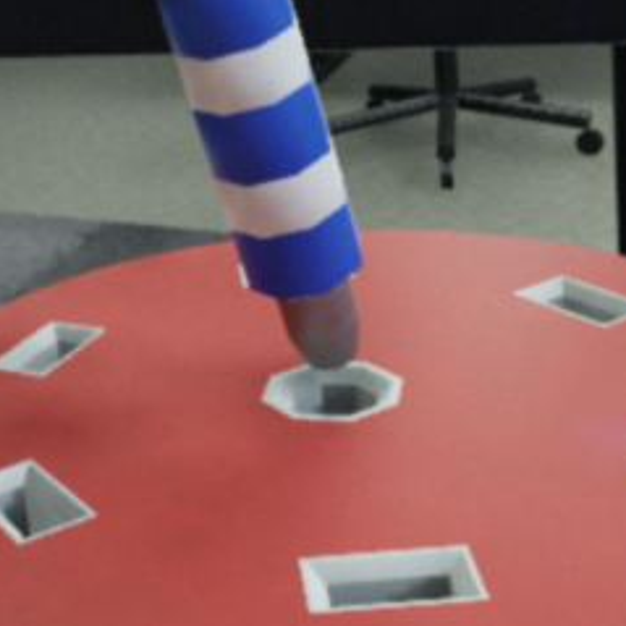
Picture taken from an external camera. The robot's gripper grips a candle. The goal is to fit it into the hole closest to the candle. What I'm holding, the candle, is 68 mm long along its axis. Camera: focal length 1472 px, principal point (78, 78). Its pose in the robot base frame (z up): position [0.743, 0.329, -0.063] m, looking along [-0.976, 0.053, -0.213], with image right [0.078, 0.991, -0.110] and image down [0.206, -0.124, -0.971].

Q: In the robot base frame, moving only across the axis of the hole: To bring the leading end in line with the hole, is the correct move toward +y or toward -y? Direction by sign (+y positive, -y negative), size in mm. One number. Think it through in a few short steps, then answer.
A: Move to the right ≈ -0.4 mm, along [0.21, 0.98, 0.00]
Move away from the viewer ≈ -4.9 mm, along [-0.98, 0.21, 0.00]
y: -0.4 × 0.98 + -4.9 × 0.21 = -1.4 mm
So: -1.4
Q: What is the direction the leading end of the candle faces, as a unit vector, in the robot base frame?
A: [-0.13, 0.22, -0.97]
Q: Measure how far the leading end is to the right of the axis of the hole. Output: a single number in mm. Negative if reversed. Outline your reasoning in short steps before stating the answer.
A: Leading end at (332, 356), hole at (331, 389)
Gap along the axis ≈ 1.7 mm
Pushed straight in, it lands at (334, 370)
Its miss has a component of 3.6 px to the right
Scale that way ≈ 9.51 px/mm
Offset = 3.6 / 9.51 = 0.4 mm
So: 0.4
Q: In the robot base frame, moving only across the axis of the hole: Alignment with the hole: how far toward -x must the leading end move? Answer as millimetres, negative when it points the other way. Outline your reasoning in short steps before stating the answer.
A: Move to the right ≈ -0.4 mm, along [0.21, 0.98, 0.00]
Move away from the viewer ≈ -4.9 mm, along [-0.98, 0.21, 0.00]
x: -0.4 × 0.21 + -4.9 × -0.98 = 4.7 mm
So: -4.7
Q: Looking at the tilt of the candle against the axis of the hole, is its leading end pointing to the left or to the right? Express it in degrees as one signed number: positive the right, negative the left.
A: 11
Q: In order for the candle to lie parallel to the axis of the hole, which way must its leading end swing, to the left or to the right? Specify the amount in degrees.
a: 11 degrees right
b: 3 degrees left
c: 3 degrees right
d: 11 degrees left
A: d
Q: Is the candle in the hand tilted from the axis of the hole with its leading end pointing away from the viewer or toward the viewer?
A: Away
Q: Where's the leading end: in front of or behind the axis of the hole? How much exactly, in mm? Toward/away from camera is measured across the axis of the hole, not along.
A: Behind, 4.9 mm
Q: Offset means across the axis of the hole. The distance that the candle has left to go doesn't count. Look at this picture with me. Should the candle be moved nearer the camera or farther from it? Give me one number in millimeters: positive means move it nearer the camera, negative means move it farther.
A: +4.9 mm
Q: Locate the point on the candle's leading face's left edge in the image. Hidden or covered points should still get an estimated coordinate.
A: (303, 362)
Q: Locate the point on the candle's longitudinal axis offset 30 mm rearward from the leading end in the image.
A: (258, 111)
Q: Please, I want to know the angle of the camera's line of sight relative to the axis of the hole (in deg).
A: 65 degrees
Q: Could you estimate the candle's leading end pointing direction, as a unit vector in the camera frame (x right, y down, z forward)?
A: [0.31, 0.89, 0.34]
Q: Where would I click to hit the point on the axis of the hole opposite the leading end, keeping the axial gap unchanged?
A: (330, 375)
